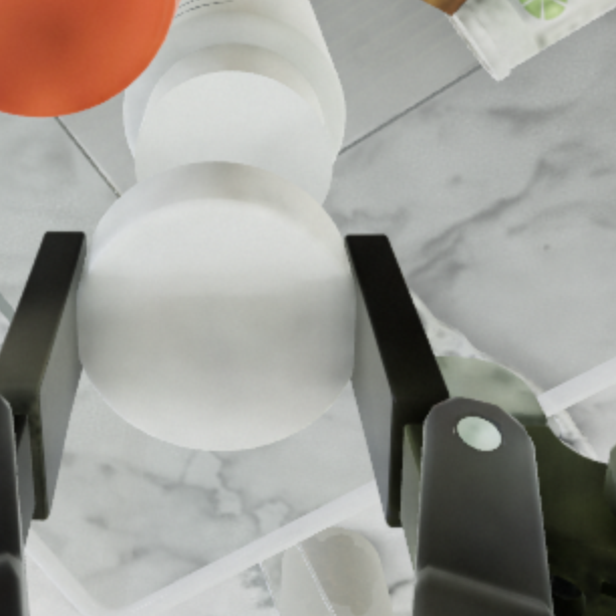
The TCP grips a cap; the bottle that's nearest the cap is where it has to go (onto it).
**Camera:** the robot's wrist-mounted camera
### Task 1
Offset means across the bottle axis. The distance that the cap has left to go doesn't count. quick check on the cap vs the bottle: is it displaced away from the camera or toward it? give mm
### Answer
away from the camera, 10.2 mm
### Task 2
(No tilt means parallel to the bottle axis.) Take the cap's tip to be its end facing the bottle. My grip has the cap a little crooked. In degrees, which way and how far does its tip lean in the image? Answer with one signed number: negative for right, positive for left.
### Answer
2°
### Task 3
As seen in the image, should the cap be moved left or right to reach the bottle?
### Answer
Right
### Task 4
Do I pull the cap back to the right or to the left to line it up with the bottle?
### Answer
right
